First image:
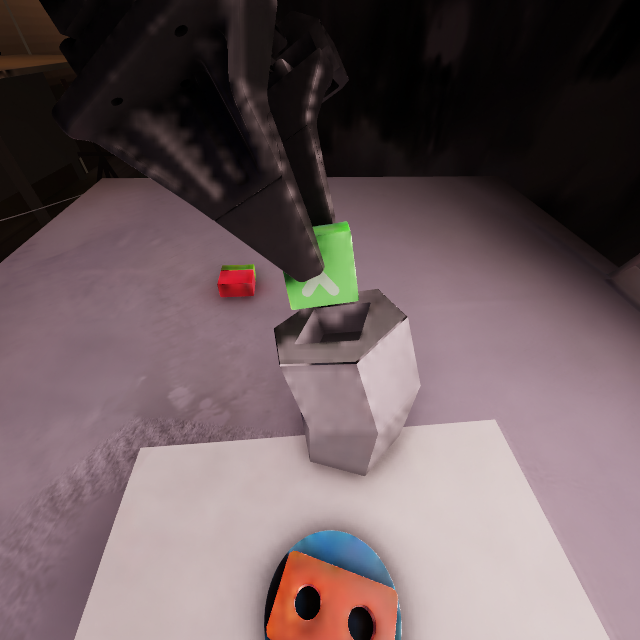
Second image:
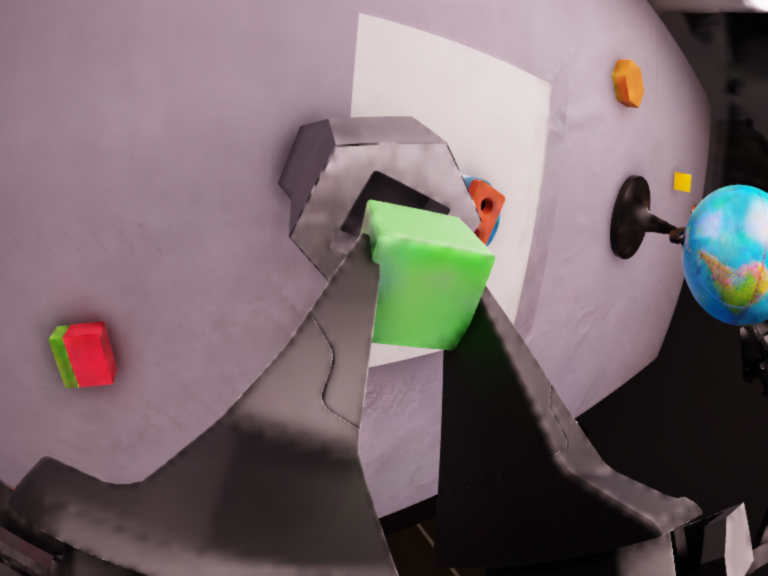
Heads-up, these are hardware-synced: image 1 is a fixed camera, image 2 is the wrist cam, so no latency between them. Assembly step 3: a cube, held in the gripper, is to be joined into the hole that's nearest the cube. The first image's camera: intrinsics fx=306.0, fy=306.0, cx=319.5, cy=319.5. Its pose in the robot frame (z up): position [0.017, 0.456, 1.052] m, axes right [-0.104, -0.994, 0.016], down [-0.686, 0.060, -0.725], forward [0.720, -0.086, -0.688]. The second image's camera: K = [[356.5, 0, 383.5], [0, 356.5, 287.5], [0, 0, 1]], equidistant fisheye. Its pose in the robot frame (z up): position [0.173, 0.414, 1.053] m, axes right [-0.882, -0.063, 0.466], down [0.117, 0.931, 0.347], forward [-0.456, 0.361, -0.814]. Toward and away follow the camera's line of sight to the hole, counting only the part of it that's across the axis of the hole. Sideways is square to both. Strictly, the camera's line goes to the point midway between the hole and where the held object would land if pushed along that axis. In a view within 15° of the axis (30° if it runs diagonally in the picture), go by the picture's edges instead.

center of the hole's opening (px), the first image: (334, 322)
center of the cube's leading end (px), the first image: (325, 294)
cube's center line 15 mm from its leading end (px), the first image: (320, 260)
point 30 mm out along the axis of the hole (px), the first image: (314, 262)
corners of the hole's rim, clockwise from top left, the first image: (314, 308), (371, 302), (359, 340), (294, 344)
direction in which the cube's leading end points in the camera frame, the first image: [0.16, 0.90, 0.41]
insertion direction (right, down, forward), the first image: [0.29, 0.82, 0.48]
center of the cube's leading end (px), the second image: (403, 251)
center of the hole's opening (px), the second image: (390, 227)
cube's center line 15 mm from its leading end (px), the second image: (413, 275)
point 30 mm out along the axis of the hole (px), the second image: (415, 284)
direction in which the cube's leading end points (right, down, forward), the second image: [-0.12, -0.49, 0.86]
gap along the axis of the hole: 0.015 m
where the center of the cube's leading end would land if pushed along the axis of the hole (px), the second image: (392, 227)
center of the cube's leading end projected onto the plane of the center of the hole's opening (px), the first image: (334, 322)
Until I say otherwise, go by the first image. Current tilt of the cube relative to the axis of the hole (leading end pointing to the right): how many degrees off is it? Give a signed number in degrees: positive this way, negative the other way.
-8
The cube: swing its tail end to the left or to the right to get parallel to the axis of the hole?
left
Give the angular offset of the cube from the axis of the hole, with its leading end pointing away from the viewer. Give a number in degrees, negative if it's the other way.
-5
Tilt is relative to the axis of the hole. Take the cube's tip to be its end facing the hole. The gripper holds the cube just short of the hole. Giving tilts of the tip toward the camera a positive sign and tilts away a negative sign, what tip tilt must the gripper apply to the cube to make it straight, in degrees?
-5°
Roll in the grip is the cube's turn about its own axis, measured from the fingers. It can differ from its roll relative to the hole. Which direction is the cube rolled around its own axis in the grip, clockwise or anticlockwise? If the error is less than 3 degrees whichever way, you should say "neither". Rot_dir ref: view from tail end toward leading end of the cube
anticlockwise
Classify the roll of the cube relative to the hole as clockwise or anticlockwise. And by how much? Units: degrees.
17 degrees anticlockwise
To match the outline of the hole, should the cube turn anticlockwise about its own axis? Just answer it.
no
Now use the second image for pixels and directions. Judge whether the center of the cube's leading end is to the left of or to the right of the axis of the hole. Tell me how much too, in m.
0.001 m right
